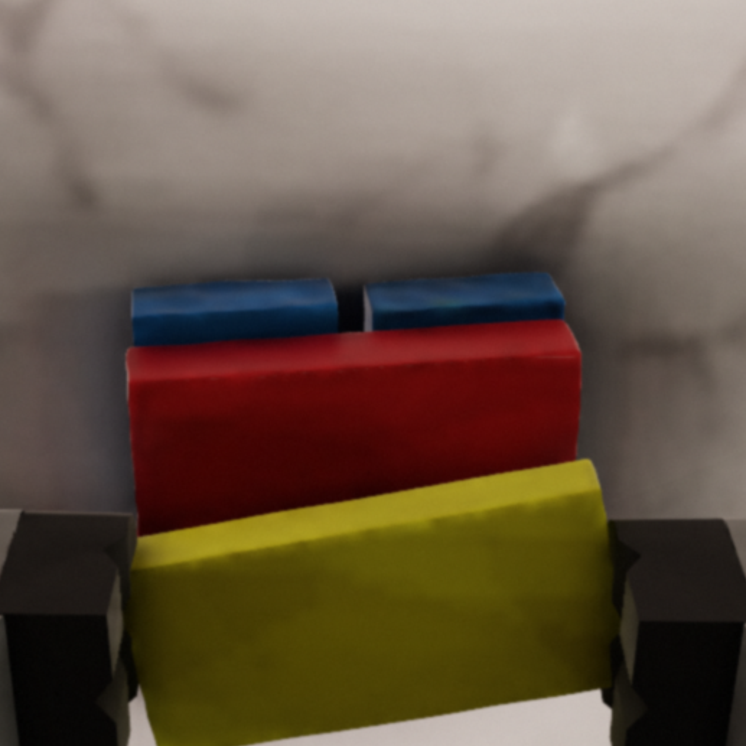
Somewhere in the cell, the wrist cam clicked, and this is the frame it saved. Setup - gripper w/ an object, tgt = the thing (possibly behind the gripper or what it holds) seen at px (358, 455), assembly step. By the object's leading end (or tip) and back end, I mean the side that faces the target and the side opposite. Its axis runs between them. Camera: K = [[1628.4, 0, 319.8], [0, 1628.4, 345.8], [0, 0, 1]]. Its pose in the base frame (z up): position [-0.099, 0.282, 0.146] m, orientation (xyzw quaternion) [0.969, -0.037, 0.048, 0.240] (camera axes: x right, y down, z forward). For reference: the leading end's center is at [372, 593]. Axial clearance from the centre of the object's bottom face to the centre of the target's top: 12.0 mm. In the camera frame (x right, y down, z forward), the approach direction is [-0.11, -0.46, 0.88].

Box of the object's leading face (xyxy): [118, 456, 622, 720]
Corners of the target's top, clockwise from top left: [123, 380], [586, 349], [575, 523], [138, 557]
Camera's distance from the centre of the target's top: 15.6 cm
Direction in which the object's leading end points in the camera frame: [0.02, -0.33, 0.94]
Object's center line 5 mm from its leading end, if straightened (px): [380, 626]
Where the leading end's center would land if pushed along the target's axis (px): [355, 520]

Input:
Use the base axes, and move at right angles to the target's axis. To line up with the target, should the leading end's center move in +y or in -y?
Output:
+y

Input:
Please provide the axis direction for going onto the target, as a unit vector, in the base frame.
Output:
[0.00, 0.00, -1.00]

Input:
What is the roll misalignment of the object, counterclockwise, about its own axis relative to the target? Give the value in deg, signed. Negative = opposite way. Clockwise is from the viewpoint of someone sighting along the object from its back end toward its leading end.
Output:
10.0

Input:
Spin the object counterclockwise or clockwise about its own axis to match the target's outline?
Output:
Clockwise

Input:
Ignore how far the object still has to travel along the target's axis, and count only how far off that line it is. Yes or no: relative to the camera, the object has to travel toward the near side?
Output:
Yes

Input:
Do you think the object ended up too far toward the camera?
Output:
No

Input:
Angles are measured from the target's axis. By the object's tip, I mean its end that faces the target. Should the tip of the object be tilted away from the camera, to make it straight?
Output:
No

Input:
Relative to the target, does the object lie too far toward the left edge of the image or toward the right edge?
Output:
It lies too far toward the left edge.

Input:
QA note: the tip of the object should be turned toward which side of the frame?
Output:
Left

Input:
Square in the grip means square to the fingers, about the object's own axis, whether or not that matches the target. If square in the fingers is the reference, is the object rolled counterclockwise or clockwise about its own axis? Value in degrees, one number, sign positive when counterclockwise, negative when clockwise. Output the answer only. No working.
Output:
11.4

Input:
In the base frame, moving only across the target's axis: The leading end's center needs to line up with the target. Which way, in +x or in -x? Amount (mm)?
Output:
+x, 1 mm

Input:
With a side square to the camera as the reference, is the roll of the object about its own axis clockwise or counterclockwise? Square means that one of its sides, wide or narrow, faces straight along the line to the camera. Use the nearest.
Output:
Counterclockwise
